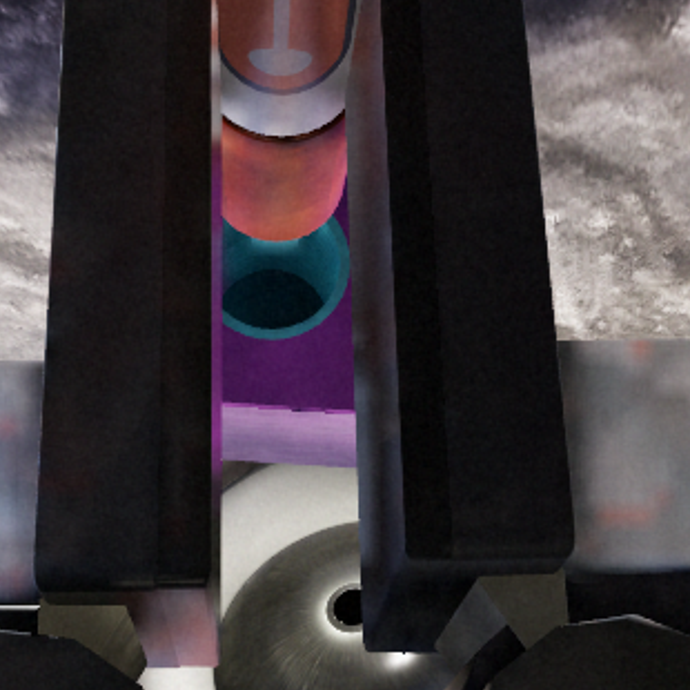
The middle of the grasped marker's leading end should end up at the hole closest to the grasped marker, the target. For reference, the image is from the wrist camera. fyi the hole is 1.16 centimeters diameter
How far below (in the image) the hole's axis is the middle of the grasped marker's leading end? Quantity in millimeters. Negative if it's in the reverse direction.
-2
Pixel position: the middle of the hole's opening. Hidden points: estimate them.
(271, 262)
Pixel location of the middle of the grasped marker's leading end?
(276, 177)
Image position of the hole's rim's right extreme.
(339, 262)
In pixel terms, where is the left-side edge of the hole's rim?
(203, 261)
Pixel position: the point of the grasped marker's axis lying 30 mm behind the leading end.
(282, 18)
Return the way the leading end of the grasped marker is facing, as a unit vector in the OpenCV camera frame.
[-0.03, 0.34, 0.94]
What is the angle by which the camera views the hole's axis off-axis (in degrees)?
14 degrees
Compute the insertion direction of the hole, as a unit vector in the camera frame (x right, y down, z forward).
[-0.03, 0.33, 0.94]
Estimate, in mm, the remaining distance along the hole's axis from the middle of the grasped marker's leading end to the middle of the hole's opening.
Hard to tell when looking along the axis: probably 6 to 21 mm. A side view would help.
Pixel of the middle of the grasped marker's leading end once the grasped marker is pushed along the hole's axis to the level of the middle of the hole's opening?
(275, 239)
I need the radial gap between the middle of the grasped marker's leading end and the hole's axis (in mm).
2 mm
